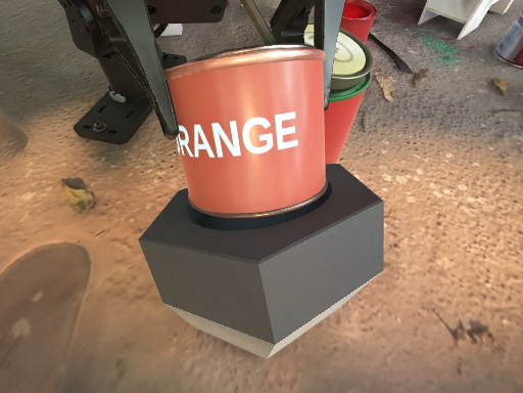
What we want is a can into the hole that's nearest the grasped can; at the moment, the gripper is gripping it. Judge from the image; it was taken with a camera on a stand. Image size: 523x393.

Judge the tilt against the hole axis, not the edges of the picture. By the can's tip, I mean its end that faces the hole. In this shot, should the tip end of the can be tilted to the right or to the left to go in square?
It should be tilted to the right.
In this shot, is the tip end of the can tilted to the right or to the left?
It's tilted to the left.
